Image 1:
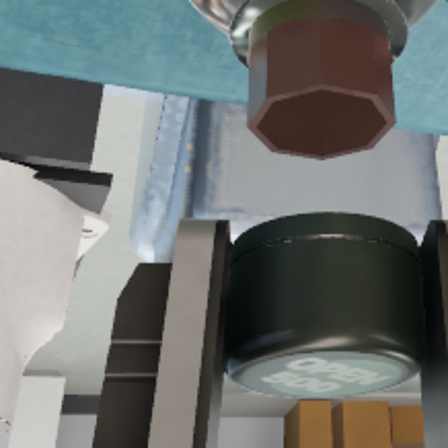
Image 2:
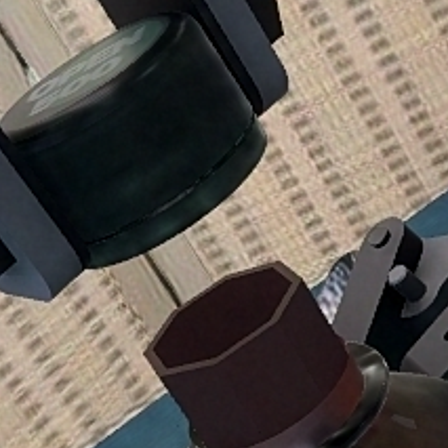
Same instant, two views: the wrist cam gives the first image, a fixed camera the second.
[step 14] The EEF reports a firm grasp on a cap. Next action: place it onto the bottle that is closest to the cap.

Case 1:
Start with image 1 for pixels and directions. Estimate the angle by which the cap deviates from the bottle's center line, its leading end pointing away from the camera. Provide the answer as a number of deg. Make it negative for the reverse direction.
0
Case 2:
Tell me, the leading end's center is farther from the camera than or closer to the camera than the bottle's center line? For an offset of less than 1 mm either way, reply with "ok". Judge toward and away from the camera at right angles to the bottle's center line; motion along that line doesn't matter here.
Farther
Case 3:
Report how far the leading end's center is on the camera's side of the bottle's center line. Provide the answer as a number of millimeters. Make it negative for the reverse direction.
-5
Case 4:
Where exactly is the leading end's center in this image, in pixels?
(325, 251)
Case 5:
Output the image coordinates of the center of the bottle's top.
(321, 125)
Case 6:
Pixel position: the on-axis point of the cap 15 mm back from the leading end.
(325, 348)
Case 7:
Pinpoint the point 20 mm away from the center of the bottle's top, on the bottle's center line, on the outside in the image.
(324, 238)
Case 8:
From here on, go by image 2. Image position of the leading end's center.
(167, 196)
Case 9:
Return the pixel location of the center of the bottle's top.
(220, 316)
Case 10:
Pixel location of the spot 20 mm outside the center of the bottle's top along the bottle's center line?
(144, 197)
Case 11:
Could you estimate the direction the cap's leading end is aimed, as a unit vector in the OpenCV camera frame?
[0.51, 0.78, 0.36]
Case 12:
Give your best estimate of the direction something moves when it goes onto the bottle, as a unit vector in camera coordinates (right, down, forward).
[0.49, 0.80, 0.35]
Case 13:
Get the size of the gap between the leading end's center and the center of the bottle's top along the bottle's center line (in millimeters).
20 mm
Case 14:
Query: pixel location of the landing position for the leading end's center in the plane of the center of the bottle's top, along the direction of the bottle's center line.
(244, 318)
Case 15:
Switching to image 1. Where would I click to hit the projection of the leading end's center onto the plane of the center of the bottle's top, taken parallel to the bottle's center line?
(322, 140)
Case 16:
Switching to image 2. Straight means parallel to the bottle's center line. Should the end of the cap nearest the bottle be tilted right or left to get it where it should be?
left
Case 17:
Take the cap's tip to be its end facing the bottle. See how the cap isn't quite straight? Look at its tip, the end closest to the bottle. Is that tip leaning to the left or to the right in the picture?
Right
